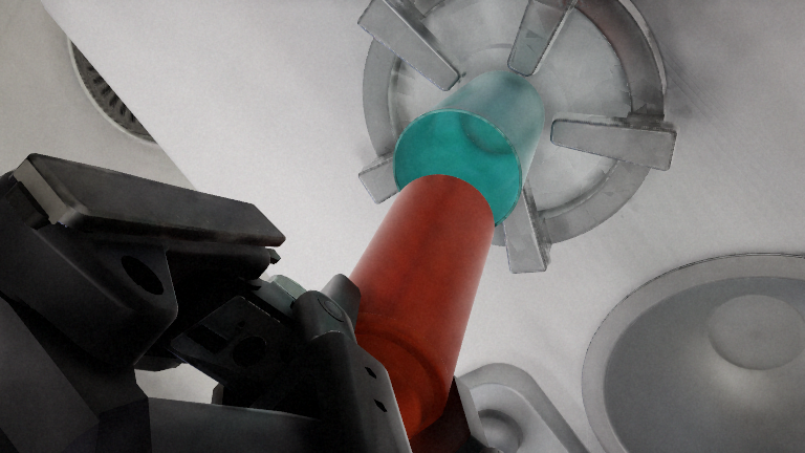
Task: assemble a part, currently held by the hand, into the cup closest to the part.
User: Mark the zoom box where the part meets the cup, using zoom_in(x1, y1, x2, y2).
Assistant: zoom_in(220, 30, 610, 420)
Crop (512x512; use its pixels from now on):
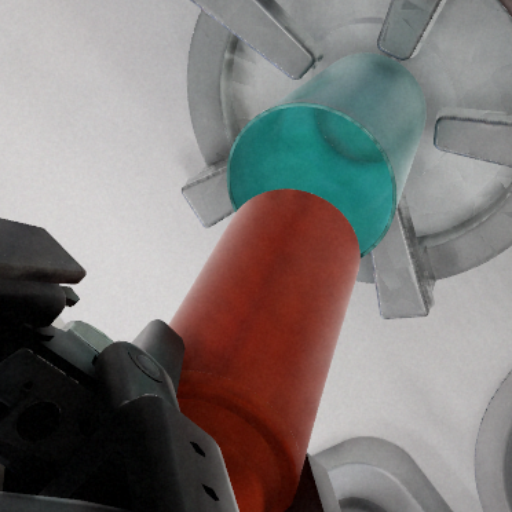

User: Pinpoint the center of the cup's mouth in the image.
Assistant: (308, 188)

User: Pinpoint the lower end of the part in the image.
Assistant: (291, 252)

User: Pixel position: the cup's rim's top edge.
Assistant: (311, 107)

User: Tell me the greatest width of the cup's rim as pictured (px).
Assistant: 171 px

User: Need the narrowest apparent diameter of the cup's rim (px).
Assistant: 149 px

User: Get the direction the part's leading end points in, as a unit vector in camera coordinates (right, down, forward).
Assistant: [0.24, -0.45, 0.86]

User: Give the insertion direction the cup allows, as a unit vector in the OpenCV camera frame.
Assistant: [0.35, -0.44, 0.82]

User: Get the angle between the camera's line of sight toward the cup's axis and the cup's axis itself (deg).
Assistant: 28.8 degrees

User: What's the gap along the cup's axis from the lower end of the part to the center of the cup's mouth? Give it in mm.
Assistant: 22.2 mm

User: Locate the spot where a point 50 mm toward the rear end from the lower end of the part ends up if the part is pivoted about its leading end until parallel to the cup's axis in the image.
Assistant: (218, 357)

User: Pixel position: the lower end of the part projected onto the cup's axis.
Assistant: (282, 223)

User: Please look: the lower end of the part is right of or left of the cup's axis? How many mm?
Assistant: right, 2.7 mm

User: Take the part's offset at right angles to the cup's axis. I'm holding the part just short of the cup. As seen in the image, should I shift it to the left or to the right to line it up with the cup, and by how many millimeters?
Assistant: To the left, 2.7 mm

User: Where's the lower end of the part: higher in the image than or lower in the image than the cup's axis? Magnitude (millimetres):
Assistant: lower, 7.7 mm

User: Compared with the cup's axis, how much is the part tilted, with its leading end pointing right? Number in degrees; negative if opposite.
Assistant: -7.0
